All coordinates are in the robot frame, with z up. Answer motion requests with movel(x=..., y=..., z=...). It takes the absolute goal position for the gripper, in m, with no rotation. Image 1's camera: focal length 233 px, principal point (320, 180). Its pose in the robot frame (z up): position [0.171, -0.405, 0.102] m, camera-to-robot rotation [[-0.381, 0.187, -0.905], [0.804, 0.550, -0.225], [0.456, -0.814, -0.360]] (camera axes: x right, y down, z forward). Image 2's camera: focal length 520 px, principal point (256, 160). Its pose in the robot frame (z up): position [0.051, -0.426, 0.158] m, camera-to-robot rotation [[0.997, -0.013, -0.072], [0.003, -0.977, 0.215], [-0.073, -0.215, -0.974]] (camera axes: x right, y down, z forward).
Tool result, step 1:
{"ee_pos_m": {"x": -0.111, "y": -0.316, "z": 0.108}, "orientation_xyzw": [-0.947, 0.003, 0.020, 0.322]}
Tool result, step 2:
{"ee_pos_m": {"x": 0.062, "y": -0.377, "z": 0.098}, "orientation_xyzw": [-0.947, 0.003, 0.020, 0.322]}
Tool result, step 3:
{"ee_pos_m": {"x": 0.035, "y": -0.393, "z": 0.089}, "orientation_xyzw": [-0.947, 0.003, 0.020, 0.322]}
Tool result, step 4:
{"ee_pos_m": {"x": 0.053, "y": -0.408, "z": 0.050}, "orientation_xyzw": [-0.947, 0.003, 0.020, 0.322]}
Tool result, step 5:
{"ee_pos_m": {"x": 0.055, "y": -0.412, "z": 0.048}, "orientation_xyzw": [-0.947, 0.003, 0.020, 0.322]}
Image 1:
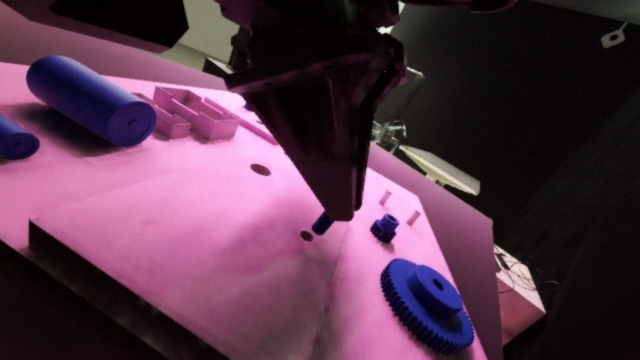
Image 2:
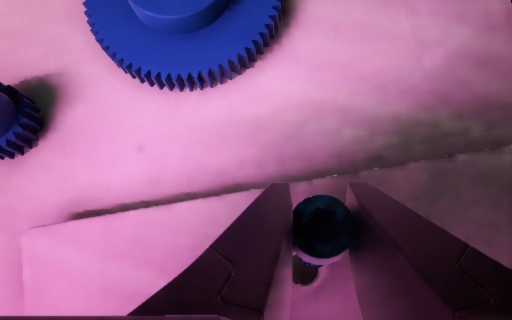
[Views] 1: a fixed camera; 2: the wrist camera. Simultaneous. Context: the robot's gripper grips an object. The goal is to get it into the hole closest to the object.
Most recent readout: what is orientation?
[-0.947, 0.003, 0.020, 0.322]
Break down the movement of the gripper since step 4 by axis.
{"x": 0.002, "y": -0.004, "z": -0.002}
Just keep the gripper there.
movel(x=0.055, y=-0.412, z=0.048)
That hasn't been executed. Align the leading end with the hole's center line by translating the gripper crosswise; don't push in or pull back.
movel(x=0.052, y=-0.416, z=0.048)
